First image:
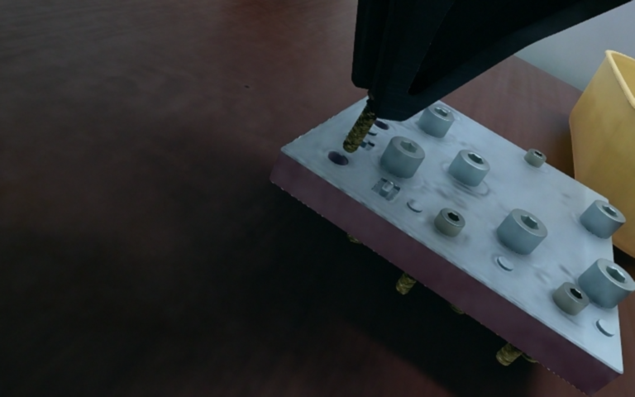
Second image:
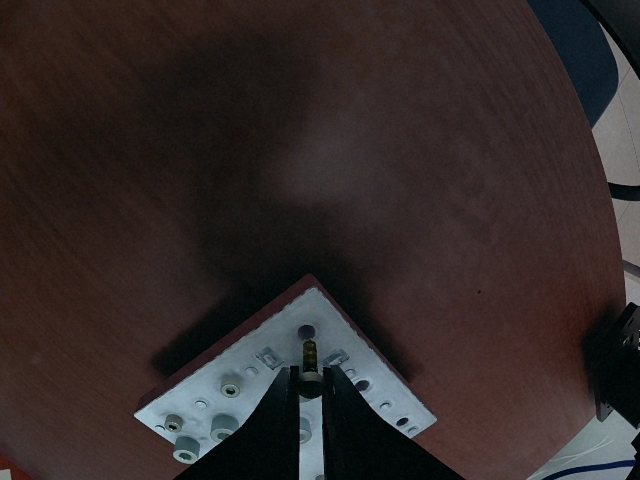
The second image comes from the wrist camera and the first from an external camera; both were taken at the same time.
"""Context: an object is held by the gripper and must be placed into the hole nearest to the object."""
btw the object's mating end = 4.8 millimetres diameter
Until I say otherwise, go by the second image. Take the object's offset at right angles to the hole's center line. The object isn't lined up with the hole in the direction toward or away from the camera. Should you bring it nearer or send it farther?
Nearer

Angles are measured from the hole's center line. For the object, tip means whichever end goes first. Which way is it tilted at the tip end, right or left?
right

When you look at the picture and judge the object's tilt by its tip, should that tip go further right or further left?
The tip should go further left.

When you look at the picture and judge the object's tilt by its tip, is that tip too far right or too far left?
The tip is too far right.
